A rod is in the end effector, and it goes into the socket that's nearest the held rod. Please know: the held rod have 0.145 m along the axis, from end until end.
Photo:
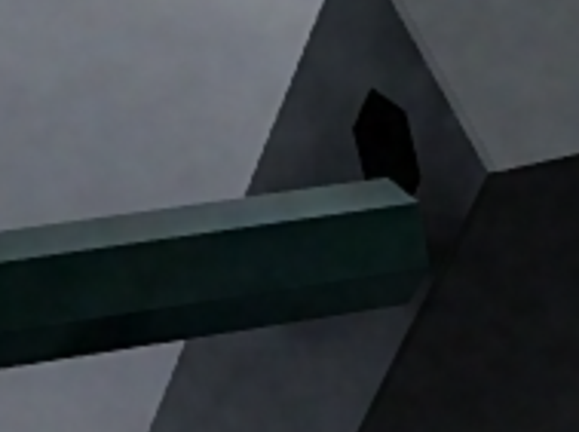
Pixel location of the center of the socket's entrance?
(386, 153)

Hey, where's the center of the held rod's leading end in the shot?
(398, 240)

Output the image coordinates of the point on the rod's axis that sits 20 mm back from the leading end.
(104, 284)

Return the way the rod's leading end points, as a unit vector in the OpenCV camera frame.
[0.88, -0.17, 0.44]

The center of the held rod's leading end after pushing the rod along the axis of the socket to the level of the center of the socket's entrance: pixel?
(438, 231)

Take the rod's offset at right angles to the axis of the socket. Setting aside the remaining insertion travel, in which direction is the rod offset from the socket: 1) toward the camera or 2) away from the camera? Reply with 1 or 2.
1

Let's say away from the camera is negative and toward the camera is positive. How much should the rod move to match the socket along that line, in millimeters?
-4.5 mm

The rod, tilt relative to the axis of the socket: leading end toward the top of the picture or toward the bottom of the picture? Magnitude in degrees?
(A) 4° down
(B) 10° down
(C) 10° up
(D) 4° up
A

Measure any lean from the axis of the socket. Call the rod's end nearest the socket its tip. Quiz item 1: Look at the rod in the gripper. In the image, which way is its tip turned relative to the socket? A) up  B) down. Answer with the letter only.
B

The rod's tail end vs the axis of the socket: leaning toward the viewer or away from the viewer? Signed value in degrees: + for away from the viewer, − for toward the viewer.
1

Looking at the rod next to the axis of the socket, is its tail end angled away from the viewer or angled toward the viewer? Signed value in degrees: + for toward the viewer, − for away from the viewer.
-1

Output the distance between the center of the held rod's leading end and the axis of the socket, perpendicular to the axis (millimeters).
7.1 mm
